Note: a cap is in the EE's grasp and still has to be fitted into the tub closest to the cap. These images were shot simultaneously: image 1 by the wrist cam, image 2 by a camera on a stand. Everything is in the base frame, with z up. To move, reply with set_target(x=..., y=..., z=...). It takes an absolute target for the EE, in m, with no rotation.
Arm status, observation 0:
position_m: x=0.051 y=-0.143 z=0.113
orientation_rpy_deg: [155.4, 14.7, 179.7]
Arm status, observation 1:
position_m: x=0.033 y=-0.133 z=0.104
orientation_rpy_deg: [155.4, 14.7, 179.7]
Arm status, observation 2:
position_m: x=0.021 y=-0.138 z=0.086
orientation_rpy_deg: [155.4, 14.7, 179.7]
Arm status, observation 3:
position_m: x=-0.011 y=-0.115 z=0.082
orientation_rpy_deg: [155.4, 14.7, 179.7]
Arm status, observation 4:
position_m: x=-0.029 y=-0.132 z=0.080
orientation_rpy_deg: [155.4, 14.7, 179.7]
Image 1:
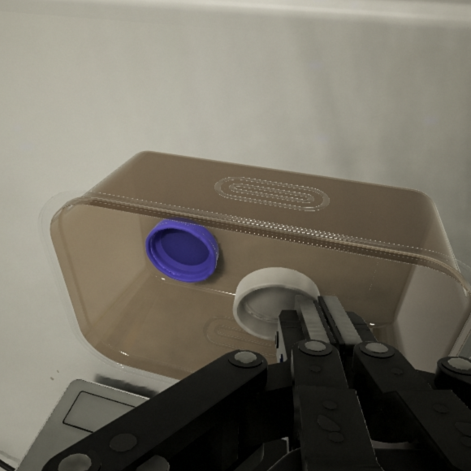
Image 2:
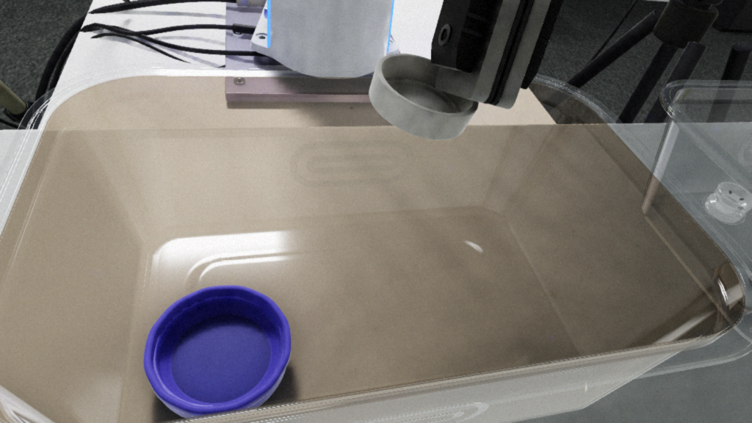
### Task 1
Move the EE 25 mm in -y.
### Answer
set_target(x=-0.029, y=-0.157, z=0.080)

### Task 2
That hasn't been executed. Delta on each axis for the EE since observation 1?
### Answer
x=-0.062 y=0.001 z=-0.024

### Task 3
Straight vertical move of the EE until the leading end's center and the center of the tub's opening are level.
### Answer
set_target(x=-0.029, y=-0.132, z=0.077)

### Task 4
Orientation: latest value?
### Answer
[155.4, 14.7, 179.7]
